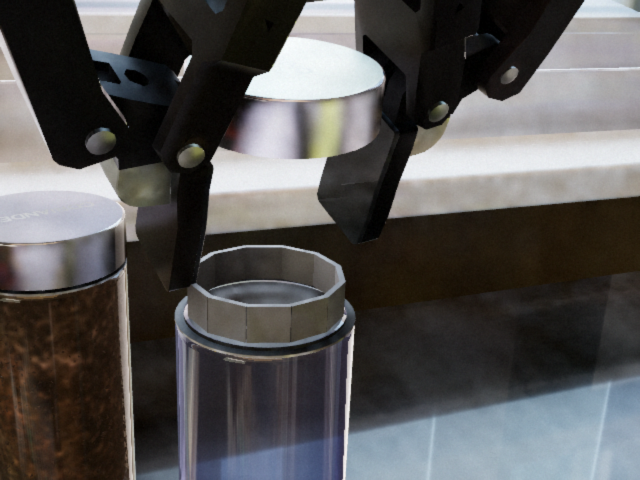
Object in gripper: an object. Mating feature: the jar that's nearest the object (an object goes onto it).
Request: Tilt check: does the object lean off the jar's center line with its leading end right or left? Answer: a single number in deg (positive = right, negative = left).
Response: -1
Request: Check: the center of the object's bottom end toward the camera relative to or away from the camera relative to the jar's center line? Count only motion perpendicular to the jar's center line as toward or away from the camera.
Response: away
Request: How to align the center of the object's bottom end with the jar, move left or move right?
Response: left
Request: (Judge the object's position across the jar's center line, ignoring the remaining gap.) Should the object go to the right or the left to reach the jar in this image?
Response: The left
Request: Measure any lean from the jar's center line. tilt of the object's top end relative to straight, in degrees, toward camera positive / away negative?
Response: +9°
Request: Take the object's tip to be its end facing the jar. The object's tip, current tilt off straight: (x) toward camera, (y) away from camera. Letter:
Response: y
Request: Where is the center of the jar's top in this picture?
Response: [266, 273]
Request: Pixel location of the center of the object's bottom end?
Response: [282, 119]
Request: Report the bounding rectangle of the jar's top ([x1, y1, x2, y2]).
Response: [187, 244, 345, 306]
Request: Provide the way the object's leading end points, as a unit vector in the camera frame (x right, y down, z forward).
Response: [-0.07, 0.87, 0.49]
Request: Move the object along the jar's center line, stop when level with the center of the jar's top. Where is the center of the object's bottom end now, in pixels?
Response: [278, 271]
